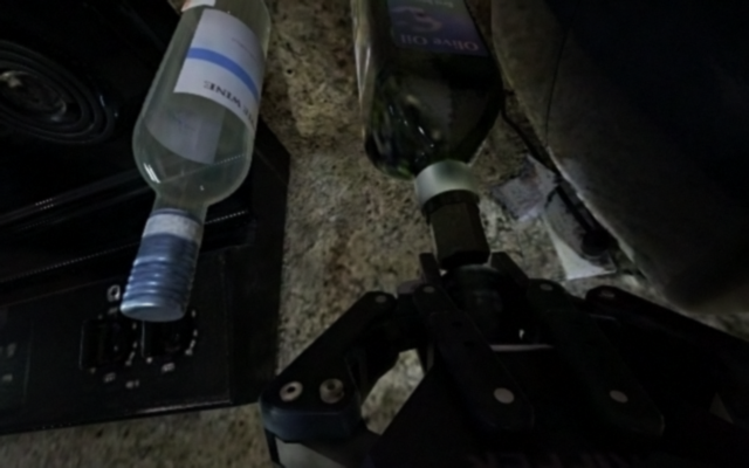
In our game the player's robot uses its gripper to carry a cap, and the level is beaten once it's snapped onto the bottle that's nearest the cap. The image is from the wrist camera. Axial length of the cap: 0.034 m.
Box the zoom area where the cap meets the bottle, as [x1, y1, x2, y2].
[420, 200, 560, 340]
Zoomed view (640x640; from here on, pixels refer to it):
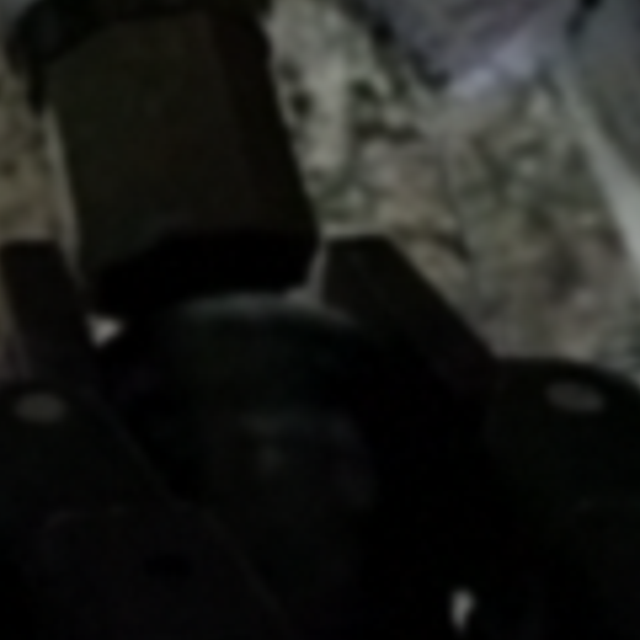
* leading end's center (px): x=223, y=386
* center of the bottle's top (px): x=198, y=279
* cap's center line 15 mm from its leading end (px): x=252, y=518
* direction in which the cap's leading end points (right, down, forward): [0.01, -0.74, 0.68]
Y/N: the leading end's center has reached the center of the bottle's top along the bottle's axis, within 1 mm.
no
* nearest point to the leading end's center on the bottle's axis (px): x=222, y=377
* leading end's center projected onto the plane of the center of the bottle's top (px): x=199, y=289
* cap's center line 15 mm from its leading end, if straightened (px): x=258, y=530
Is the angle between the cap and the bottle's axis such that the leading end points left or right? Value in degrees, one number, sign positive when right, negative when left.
1
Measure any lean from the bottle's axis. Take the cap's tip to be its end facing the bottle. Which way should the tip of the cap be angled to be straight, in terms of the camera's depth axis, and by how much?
Toward the camera, 13°
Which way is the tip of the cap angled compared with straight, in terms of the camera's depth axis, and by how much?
Away from the camera, 13°
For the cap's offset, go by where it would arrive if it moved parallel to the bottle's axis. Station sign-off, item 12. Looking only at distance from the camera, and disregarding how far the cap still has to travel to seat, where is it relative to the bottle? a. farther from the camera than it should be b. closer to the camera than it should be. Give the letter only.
a
